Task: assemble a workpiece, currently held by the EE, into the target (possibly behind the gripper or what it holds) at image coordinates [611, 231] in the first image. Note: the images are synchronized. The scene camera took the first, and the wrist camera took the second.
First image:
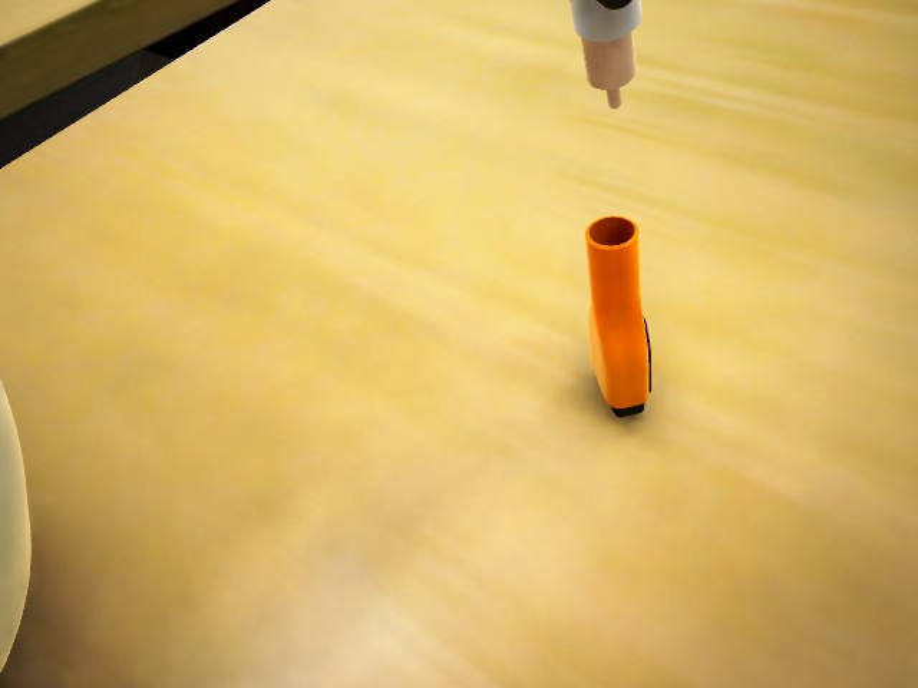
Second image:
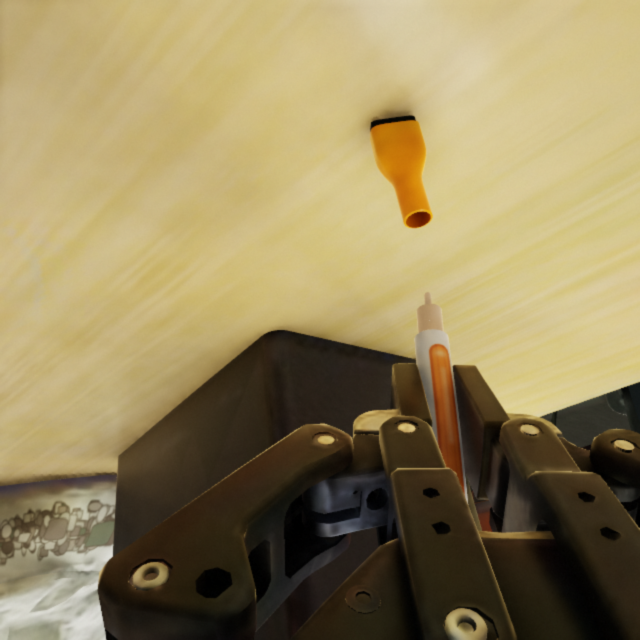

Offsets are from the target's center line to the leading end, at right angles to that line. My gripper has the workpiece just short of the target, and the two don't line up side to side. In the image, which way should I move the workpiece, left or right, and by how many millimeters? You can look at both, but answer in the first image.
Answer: Left, 1.8 mm
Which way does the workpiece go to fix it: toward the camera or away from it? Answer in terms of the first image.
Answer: Away from the camera, 2.9 mm.
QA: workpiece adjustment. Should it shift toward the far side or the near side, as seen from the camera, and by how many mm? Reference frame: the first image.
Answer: Far side, 2.9 mm
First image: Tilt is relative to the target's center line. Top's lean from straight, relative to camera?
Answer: 11° toward the camera.
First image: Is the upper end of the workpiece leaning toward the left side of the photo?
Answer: Yes
